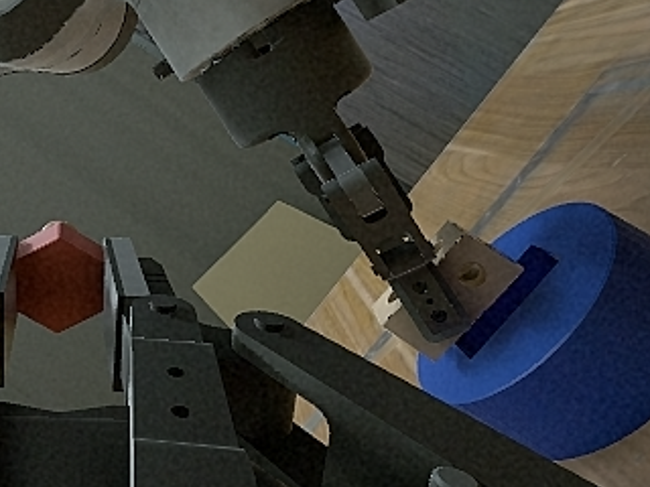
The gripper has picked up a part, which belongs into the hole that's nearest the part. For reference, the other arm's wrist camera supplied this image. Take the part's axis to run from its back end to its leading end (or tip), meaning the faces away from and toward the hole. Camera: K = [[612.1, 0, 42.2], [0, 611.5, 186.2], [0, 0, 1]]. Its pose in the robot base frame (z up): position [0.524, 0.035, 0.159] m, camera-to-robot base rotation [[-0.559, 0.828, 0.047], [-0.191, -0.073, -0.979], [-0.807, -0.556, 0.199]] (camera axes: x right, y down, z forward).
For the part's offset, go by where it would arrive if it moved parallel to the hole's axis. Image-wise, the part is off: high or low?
Low

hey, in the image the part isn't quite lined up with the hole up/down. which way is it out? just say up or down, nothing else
down

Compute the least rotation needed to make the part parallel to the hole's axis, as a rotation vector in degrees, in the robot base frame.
[0, 0, 0]

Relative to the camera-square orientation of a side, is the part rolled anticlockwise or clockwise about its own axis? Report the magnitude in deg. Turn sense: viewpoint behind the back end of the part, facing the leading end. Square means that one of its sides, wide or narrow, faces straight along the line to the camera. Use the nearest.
8 degrees clockwise

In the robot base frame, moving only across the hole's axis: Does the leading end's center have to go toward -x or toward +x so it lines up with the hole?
-x

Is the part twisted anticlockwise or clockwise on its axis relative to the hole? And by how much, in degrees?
5 degrees clockwise

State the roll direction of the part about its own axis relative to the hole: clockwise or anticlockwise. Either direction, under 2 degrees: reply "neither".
clockwise

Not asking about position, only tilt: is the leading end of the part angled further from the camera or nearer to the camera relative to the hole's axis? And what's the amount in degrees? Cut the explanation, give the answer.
0 degrees

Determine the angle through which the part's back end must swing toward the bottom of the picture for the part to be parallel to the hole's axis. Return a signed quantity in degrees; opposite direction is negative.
0

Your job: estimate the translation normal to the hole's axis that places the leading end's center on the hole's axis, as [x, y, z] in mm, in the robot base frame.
[-11.9, -4.1, 0.0]

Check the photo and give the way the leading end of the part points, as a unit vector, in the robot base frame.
[0.00, 0.00, -1.00]

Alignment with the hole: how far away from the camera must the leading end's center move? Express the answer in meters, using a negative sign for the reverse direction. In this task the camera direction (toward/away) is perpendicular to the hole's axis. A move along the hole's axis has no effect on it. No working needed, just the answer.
0.0061

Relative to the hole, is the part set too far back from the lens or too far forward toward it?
Too far forward toward the lens, 6.1 mm.
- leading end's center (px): (469, 307)
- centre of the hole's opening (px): (501, 300)
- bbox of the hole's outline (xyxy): [448, 244, 562, 359]
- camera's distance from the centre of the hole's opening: 39.1 cm
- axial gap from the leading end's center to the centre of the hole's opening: 0.0117 m
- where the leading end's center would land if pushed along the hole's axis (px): (492, 321)
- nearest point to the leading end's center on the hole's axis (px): (479, 287)
